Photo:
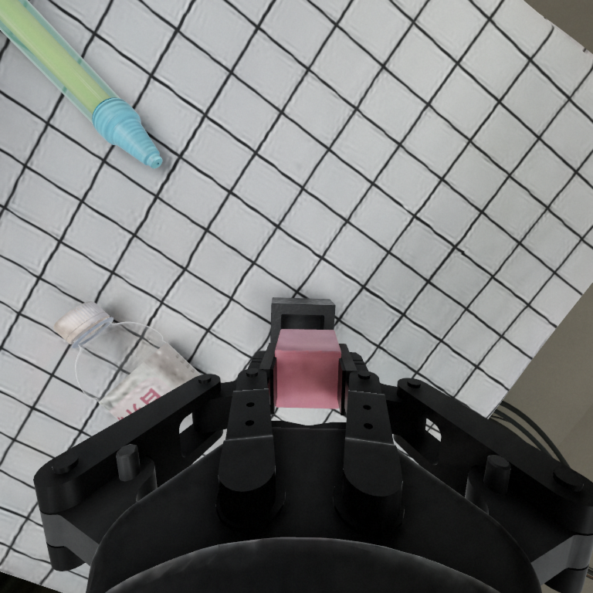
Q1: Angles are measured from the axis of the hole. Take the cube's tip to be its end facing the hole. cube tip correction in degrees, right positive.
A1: -5
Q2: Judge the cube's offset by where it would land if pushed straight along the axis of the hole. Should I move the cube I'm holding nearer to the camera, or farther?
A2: I should move it farther.
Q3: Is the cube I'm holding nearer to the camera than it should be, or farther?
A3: It's nearer than it should be.
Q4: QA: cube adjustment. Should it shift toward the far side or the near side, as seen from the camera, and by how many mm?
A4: Far side, 8 mm
